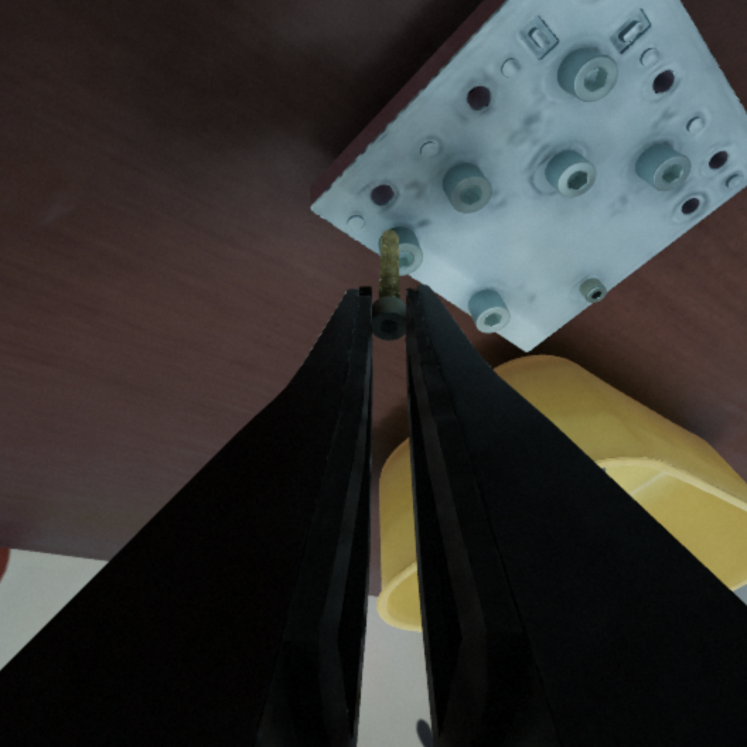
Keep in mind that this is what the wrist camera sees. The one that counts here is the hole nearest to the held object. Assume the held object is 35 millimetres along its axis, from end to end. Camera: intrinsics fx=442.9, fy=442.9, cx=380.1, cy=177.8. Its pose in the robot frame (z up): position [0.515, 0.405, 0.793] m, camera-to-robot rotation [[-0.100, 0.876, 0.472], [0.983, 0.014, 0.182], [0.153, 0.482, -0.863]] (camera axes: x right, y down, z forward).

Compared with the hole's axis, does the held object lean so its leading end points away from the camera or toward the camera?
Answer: away
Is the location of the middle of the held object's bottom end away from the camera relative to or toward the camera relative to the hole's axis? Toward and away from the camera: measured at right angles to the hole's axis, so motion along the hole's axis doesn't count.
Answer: away
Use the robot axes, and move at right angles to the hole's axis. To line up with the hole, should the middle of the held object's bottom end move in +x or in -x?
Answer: -x
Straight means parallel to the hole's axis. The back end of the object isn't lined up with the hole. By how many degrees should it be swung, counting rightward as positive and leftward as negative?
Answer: +9°
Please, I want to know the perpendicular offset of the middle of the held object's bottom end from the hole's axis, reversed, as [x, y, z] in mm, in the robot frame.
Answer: [-6.9, -1.2, 0.0]
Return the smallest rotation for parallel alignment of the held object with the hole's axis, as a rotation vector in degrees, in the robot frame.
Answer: [-10, 2, 0]
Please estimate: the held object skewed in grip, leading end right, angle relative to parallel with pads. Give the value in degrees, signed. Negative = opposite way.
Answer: 1
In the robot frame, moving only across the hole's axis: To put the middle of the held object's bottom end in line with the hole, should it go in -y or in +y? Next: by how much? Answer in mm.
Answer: 1.2 mm -y
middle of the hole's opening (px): (382,194)
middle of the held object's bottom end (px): (389,234)
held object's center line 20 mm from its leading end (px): (389,280)
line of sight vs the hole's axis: 33°
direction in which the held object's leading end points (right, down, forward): [0.02, -0.44, 0.90]
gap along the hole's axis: 10.4 mm
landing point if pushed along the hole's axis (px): (384,214)
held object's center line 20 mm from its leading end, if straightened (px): (403,283)
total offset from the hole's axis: 7.0 mm
